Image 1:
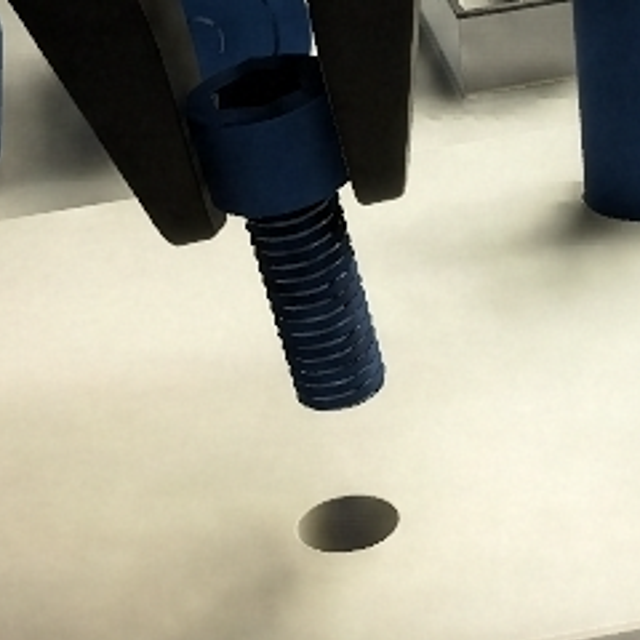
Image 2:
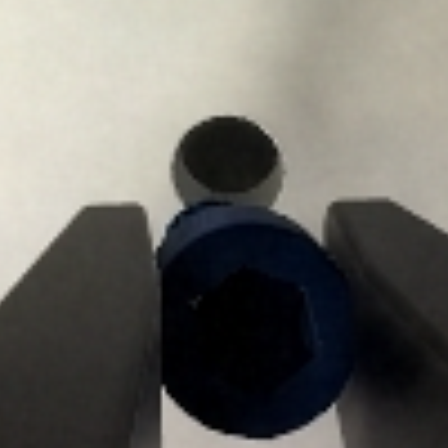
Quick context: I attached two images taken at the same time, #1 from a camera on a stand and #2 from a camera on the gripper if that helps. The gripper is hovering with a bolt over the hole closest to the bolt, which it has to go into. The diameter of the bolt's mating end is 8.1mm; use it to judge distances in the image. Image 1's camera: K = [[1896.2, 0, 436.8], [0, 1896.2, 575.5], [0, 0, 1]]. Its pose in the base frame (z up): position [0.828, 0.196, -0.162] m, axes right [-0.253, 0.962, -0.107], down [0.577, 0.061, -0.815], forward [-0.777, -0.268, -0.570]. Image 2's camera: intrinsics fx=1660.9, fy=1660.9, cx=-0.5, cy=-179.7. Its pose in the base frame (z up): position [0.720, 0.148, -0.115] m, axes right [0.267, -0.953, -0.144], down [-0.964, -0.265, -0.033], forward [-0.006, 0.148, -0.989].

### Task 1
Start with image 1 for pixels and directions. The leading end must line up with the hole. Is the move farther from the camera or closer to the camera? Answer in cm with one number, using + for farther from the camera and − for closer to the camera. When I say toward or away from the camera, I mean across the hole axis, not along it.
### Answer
-0.41

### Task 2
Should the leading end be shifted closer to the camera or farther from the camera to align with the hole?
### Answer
closer

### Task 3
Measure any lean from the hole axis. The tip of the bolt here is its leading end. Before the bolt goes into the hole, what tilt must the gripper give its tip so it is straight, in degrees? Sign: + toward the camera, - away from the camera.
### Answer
+3.1°

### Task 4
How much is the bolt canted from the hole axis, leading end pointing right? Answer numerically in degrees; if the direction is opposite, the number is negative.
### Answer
6.0

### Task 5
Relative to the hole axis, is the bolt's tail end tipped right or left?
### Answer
left

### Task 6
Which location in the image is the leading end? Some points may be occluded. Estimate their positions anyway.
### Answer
(342, 387)

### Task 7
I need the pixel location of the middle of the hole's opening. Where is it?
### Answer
(347, 522)

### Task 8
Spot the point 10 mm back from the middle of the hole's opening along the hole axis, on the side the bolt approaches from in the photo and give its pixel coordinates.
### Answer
(332, 426)

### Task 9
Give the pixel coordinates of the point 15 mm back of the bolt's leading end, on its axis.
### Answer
(300, 238)

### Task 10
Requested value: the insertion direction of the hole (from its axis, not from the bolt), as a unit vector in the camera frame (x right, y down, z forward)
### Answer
[0.11, 0.81, 0.57]

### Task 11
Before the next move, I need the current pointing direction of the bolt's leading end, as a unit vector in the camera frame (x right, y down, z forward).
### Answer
[0.20, 0.76, 0.61]

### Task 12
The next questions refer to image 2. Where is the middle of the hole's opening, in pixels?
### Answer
(227, 170)

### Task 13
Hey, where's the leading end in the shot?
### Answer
(213, 252)

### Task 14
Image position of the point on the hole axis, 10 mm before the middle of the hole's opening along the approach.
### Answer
(226, 193)

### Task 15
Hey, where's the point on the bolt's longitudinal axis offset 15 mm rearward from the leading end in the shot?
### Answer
(231, 288)

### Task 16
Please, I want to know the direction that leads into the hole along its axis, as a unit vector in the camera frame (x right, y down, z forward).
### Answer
[0.14, 0.03, 0.99]

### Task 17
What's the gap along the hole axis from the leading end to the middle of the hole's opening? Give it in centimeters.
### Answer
1.13 cm

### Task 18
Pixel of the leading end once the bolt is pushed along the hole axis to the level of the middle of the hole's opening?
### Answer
(215, 222)

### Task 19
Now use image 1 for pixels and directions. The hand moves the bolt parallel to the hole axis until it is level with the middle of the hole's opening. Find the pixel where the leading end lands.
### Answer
(359, 496)
